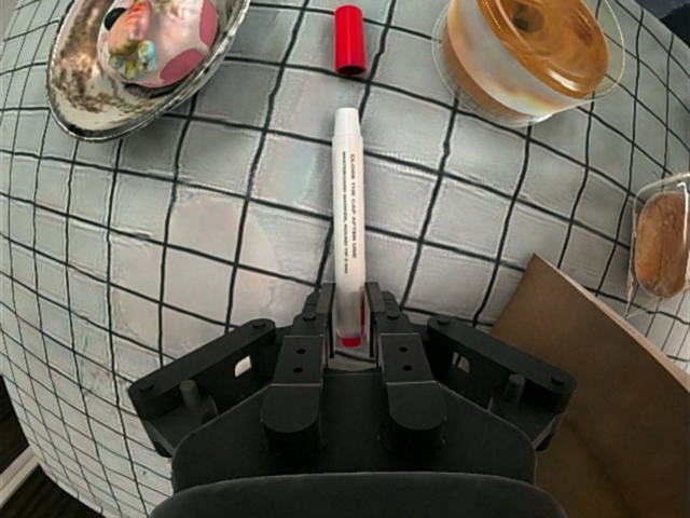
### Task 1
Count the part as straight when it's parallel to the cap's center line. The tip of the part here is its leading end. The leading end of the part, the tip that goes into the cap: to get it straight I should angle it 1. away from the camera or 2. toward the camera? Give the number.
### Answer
2
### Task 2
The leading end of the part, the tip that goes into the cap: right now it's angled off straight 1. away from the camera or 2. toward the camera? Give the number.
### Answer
1
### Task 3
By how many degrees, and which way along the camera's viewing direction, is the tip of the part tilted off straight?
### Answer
3° away from the camera
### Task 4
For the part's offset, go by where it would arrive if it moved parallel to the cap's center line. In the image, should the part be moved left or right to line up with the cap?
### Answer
Right
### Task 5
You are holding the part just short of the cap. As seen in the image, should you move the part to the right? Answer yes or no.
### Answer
Yes
